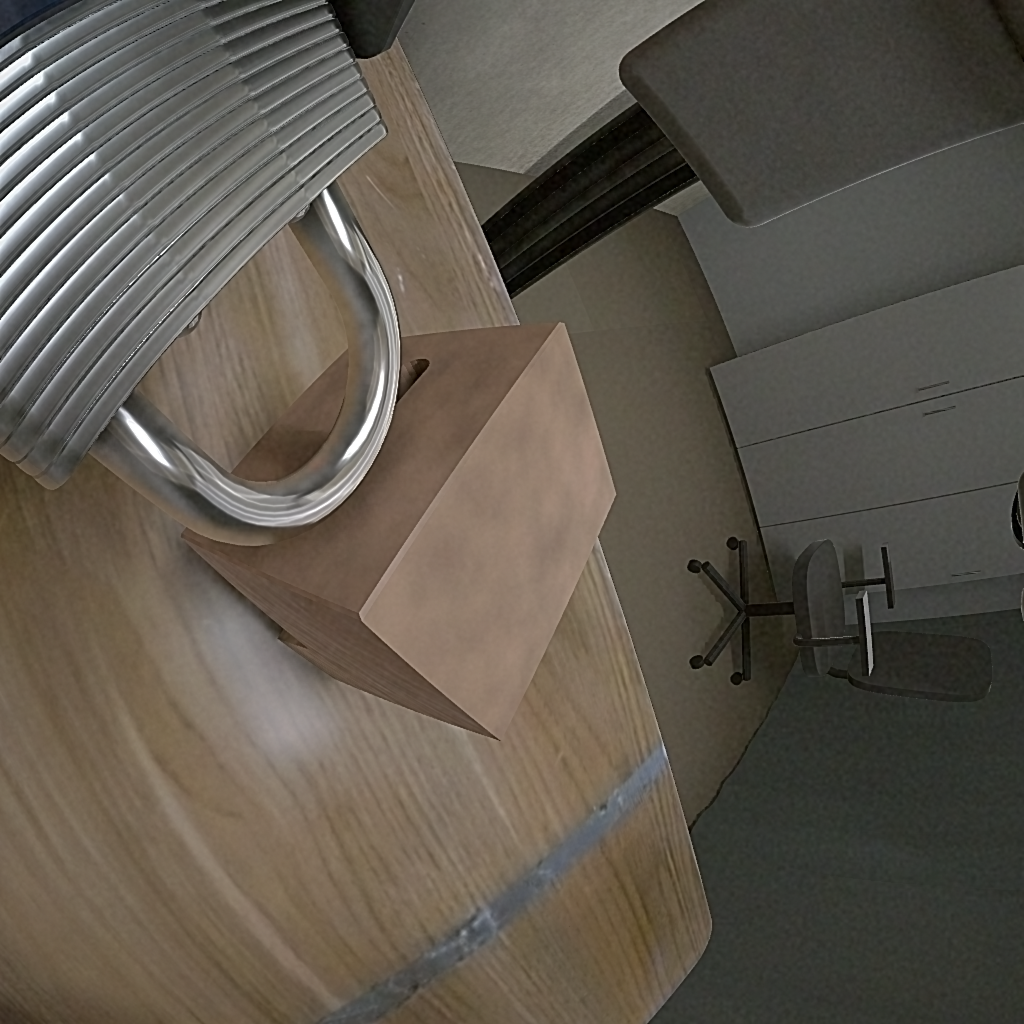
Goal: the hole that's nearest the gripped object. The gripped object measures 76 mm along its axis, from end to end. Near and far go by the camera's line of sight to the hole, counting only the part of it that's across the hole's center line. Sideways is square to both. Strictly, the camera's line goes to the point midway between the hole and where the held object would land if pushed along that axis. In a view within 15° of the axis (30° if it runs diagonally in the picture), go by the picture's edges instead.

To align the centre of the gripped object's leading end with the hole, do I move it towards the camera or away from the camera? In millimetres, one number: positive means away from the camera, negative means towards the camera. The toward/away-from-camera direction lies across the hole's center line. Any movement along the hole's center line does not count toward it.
15.3

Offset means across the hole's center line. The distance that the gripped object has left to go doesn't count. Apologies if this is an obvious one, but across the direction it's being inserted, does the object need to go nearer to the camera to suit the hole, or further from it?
further

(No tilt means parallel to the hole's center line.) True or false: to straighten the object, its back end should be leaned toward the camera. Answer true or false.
false

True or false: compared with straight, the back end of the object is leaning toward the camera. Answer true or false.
true

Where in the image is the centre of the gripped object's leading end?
(361,469)

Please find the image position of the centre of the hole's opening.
(355,431)

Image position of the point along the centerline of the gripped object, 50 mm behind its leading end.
(133,178)

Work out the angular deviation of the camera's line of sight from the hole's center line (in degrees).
63.5°

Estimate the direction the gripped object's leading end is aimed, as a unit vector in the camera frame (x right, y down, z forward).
[0.26, 0.49, 0.83]

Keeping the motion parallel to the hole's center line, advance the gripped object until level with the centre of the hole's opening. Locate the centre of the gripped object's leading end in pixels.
(368,479)
